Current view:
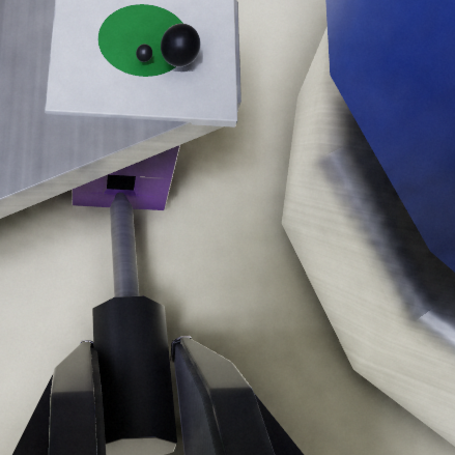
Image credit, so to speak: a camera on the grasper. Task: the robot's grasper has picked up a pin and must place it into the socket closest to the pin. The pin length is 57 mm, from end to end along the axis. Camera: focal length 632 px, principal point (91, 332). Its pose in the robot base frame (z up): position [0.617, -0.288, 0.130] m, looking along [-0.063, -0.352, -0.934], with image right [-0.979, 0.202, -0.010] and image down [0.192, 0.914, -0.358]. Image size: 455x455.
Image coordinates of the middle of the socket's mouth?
(120, 184)

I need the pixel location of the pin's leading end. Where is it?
(120, 194)

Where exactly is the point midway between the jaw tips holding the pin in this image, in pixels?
(130, 366)

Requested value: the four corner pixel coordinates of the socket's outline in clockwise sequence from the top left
(107, 175), (135, 177), (133, 192), (106, 191)

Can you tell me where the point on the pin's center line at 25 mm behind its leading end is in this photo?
(126, 293)

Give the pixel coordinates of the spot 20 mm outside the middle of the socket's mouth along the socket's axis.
(116, 265)

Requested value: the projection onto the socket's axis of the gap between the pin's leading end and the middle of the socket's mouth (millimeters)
3.5

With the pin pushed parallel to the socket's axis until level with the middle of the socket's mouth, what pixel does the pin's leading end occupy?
(120, 180)

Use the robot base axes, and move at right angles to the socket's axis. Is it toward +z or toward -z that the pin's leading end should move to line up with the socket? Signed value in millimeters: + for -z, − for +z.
1.6

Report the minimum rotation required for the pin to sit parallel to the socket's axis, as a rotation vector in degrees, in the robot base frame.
[-6, 1, -5]

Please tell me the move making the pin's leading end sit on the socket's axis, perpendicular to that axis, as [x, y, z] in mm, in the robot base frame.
[-0.1, 0.0, -1.6]

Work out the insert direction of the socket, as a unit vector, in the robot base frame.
[-0.26, -0.97, 0.02]

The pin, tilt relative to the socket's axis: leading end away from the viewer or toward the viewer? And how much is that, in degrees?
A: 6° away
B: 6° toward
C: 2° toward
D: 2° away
A

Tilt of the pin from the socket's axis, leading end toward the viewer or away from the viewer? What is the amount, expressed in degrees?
6° away

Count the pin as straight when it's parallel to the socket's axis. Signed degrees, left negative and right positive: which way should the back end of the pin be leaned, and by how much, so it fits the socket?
-5°

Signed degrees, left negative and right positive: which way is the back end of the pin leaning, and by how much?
+5°

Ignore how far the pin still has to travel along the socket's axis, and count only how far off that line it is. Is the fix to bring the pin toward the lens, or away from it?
Away from the lens, 1.6 mm.

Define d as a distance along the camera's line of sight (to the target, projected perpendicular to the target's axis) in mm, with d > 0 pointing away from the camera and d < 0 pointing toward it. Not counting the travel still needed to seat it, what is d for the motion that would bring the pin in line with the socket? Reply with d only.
1.6

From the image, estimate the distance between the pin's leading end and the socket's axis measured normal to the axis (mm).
1.6
